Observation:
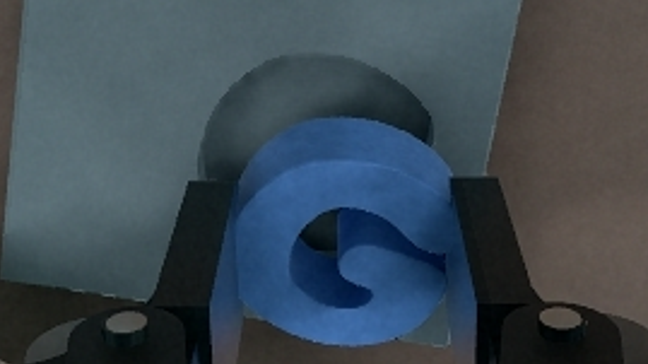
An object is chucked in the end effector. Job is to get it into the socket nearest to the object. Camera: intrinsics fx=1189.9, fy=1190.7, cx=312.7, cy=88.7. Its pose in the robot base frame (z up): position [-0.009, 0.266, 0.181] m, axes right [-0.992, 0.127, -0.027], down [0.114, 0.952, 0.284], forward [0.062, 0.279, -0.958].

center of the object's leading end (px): [343, 205]
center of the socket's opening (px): [316, 160]
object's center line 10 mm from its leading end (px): [343, 246]
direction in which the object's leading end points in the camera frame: [0.02, -0.47, 0.88]
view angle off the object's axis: 34°
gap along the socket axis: 7 mm
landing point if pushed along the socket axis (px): [343, 188]

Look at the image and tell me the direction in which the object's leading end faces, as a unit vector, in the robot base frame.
[-0.01, -0.20, -0.98]

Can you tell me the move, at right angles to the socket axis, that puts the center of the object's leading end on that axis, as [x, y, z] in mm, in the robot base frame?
[3.5, -4.9, 0.0]

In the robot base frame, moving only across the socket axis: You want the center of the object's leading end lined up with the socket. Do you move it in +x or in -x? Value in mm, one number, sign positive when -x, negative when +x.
-4

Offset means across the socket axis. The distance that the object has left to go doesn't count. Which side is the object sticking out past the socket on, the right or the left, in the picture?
right

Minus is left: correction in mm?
-4 mm

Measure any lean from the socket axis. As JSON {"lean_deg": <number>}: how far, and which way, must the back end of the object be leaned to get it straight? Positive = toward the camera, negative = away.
{"lean_deg": 12}

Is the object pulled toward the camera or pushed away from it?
pushed

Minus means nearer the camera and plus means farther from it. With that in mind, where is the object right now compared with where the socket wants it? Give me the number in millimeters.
+4 mm

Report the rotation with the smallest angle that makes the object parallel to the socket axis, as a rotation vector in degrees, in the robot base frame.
[12, -1, 0]
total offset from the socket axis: 6 mm
